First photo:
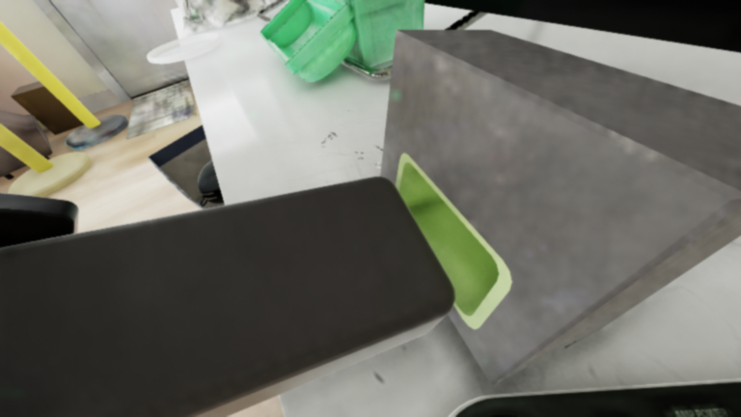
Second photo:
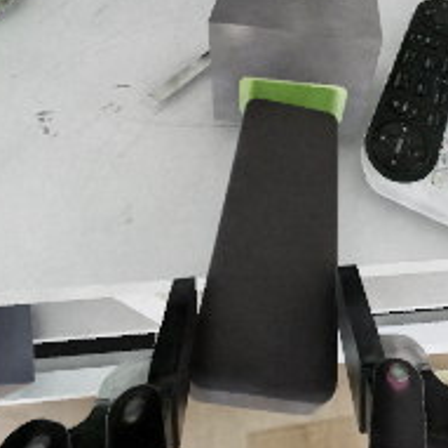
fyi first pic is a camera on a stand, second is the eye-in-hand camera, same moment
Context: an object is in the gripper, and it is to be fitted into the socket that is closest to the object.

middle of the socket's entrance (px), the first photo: (433, 232)
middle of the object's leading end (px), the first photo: (413, 246)
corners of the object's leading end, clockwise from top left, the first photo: (393, 174), (464, 294), (436, 322), (383, 216)
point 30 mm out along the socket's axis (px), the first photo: (338, 259)
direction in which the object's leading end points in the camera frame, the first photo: [0.93, -0.21, 0.30]
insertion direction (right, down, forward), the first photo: [0.93, -0.21, 0.31]
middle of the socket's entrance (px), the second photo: (292, 101)
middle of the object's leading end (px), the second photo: (289, 116)
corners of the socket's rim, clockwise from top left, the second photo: (246, 79), (341, 89), (334, 122), (246, 113)
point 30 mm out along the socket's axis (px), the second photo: (286, 152)
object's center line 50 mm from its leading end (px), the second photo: (278, 213)
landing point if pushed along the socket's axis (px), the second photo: (290, 107)
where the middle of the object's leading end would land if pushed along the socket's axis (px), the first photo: (430, 241)
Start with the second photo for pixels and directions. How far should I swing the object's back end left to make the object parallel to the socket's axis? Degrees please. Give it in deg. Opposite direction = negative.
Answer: 0
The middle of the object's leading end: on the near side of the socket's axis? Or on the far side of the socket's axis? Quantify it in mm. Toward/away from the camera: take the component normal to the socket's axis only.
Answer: far side, 4.6 mm
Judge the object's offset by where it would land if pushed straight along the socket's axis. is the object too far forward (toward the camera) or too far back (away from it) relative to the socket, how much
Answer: too far back, 4.6 mm
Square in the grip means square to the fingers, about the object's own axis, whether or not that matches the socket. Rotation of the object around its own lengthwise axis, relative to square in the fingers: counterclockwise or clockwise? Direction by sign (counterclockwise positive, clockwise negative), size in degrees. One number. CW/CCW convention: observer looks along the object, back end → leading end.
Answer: -11
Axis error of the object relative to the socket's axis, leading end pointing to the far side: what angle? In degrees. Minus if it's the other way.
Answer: 0
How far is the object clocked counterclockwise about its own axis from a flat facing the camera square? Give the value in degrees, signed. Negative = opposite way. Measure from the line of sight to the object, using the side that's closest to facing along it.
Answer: -8
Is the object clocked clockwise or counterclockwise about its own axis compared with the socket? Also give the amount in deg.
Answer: clockwise, 8°
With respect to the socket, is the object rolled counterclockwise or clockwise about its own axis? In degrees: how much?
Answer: clockwise, 8°
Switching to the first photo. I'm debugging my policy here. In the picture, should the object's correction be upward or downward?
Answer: Upward
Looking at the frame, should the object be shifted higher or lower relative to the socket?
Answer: Higher
